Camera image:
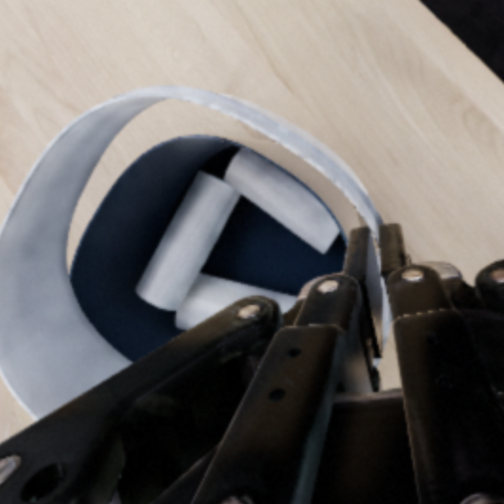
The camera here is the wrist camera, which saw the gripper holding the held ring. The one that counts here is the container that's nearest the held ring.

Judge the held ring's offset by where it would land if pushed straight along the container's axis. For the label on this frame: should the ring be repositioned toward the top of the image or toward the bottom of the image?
Bottom

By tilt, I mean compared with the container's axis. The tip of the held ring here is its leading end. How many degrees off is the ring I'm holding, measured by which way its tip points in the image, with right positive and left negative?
-3°

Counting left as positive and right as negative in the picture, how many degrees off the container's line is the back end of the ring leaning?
-3°

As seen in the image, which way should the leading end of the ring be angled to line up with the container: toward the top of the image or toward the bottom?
bottom

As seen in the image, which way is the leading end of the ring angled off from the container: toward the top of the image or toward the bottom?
top

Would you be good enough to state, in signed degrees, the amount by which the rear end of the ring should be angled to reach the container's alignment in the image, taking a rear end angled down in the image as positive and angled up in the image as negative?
-10°

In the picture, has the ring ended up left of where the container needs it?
No

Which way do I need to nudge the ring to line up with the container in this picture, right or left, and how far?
Left, 15.0 mm

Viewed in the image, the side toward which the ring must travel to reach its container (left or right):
Left
